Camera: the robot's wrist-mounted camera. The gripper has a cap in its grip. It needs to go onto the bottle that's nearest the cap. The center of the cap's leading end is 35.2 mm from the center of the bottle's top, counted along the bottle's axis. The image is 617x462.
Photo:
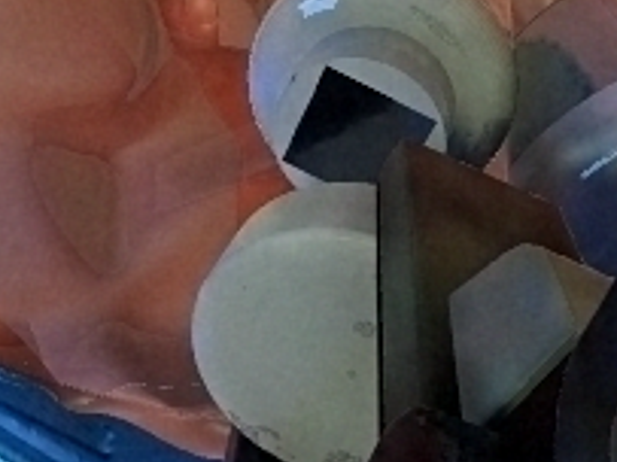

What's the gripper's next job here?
Shift the cap 9.2 mm left and 5.6 mm towards the camera. Then guide it straight on.
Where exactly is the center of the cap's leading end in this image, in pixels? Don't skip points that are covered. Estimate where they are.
[362, 314]
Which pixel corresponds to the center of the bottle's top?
[355, 141]
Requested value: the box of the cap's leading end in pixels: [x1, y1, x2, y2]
[224, 182, 518, 426]
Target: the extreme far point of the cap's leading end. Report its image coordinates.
[325, 411]
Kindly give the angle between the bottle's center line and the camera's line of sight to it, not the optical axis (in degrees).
28°
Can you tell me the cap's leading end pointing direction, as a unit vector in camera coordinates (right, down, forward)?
[0.28, -0.42, 0.86]
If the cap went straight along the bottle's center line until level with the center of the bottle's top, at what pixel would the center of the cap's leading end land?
[396, 184]
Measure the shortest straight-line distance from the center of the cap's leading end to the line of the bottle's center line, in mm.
10.7 mm
